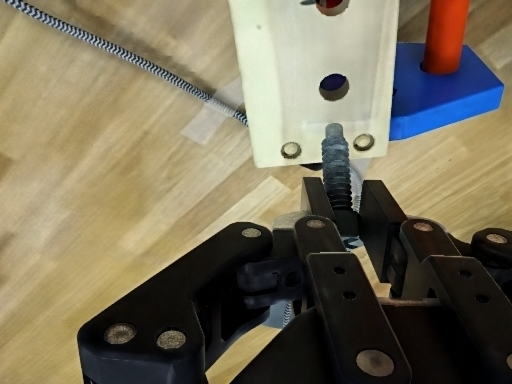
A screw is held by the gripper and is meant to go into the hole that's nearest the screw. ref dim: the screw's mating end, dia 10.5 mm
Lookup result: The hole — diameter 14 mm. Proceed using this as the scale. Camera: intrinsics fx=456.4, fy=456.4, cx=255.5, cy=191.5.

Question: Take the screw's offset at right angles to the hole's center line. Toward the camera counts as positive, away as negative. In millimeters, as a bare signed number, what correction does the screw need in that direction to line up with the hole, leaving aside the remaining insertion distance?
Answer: 1.2
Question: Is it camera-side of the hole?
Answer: No.
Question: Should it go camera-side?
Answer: Yes.
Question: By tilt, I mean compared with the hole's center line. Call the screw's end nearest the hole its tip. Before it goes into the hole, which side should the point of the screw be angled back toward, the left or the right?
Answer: It should be angled back toward the left.
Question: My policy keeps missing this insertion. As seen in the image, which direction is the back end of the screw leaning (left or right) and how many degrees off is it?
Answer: Left, 9 degrees
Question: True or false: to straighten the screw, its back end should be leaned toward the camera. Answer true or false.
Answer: true
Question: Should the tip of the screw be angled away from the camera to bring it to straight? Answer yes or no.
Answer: yes
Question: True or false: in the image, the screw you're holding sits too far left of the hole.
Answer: True
